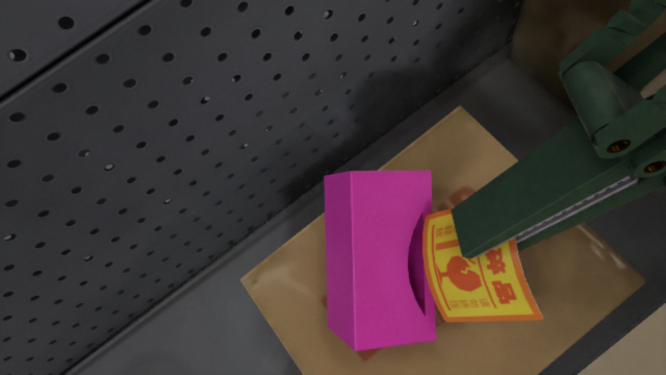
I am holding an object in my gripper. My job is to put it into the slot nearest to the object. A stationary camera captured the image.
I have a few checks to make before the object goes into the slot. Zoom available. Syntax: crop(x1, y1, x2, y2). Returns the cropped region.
crop(370, 140, 590, 360)
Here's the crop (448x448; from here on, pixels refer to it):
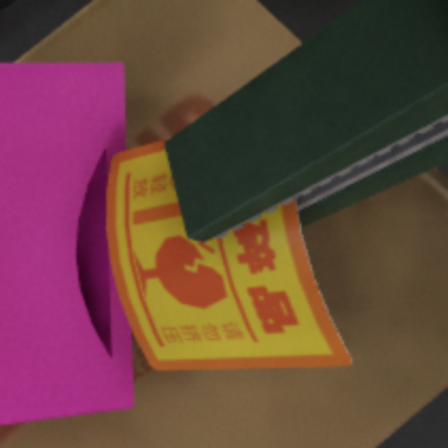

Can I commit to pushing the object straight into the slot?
Not yet. Tilt the object's back end 17 degrees down in the image and 12 degrees toward the camera, pivoting on its leading end. Then slide it straight in.
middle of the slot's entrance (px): [92, 254]
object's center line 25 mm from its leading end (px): [203, 248]
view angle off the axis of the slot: 29 degrees
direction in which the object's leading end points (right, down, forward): [-0.54, 0.25, 0.80]
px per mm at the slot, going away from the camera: 3.5
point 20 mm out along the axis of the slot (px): [132, 265]
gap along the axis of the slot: 15.7 mm
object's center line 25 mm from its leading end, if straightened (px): [181, 277]
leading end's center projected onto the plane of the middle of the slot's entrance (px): [90, 253]
